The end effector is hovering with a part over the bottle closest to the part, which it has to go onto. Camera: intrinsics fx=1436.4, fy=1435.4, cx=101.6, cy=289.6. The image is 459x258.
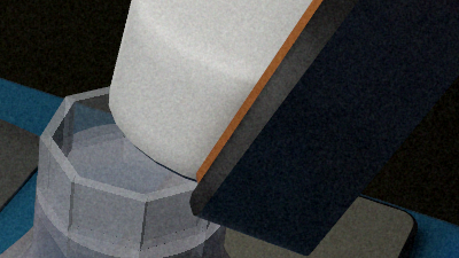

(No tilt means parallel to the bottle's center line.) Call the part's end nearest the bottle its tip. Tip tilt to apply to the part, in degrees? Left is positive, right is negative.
-8°
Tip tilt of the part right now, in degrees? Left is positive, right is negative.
+8°
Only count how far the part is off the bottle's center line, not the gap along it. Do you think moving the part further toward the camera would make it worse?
Yes
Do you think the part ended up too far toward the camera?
Yes
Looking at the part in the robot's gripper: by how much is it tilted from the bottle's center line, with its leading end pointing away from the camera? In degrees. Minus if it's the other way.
-5
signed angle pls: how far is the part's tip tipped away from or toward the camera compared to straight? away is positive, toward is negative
-5°
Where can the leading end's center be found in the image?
(224, 127)
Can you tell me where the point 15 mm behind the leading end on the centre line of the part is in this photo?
(256, 22)
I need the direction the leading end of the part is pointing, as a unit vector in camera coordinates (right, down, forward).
[-0.20, 0.76, 0.62]
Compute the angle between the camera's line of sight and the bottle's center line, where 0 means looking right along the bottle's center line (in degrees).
53°
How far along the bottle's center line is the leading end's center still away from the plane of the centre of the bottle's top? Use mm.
3.9 mm
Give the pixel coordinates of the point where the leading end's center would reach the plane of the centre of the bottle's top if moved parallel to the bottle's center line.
(220, 152)
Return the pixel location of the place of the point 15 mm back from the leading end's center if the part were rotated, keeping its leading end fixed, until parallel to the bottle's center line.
(239, 25)
